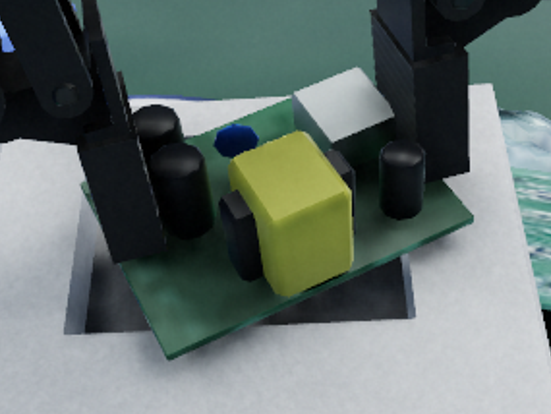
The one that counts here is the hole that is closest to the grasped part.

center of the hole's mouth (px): [238, 222]
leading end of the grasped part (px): [269, 205]
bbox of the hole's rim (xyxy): [62, 123, 416, 335]
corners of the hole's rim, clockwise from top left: [89, 141], [392, 123], [416, 318], [62, 335]
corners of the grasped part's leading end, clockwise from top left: [81, 188], [352, 77], [474, 223], [167, 362]
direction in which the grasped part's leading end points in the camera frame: [0.10, 0.62, 0.78]
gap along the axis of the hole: 2.5 mm
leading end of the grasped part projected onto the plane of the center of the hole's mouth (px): [271, 215]

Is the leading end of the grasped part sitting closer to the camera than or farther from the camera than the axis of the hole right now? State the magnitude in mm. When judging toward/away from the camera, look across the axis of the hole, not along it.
0.5 mm farther

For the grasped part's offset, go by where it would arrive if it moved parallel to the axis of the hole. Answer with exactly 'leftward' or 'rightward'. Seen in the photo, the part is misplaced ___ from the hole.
rightward

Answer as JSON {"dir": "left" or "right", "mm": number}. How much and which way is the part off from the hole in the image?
{"dir": "right", "mm": 5.0}

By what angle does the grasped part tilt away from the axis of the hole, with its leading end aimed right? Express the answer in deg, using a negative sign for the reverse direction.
+1

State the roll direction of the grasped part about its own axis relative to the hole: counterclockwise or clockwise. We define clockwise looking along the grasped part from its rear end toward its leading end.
counterclockwise

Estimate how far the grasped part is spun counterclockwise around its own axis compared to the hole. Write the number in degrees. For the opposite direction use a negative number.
+25

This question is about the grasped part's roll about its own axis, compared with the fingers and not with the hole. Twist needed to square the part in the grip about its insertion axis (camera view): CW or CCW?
CW

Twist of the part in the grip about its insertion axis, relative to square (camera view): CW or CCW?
CCW

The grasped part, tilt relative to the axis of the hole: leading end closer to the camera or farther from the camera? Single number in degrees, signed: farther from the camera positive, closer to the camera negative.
-1
